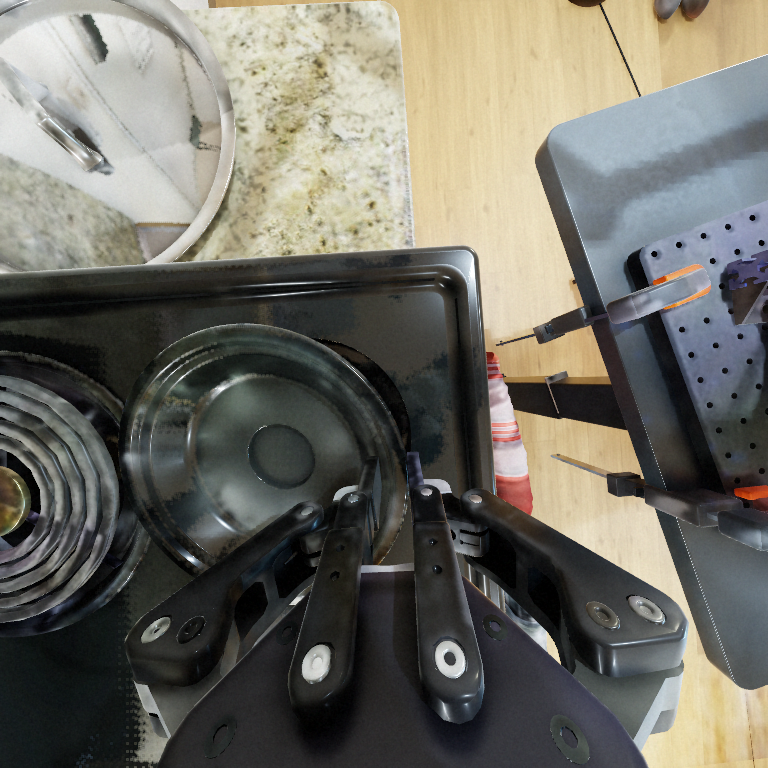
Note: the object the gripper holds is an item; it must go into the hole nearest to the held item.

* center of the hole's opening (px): (309, 441)
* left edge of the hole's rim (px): (204, 441)
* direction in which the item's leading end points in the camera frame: [0.05, -0.17, 0.98]
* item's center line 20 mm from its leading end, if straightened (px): (272, 463)
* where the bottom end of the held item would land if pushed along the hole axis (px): (292, 448)

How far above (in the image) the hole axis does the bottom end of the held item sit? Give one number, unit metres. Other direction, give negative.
-0.0059

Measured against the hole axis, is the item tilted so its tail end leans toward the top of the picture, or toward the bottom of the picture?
down

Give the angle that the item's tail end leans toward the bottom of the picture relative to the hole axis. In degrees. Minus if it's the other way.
9
